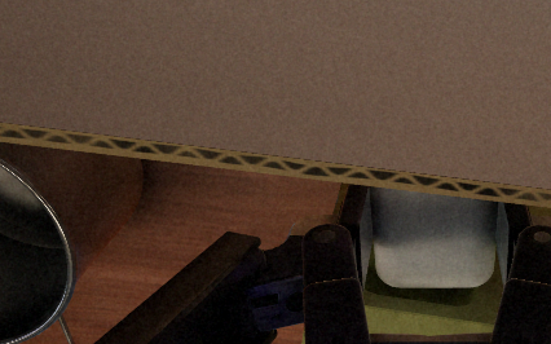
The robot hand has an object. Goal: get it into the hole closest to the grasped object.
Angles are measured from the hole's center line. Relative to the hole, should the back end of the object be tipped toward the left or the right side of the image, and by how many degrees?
Toward the right side, 9.0 degrees
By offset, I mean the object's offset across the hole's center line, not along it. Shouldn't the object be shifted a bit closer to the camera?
No
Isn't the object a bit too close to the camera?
Yes
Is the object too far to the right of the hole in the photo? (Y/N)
Y
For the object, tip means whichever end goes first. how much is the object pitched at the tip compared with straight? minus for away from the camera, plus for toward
-14.5°
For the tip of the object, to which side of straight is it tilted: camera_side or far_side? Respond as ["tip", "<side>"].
["tip", "far_side"]
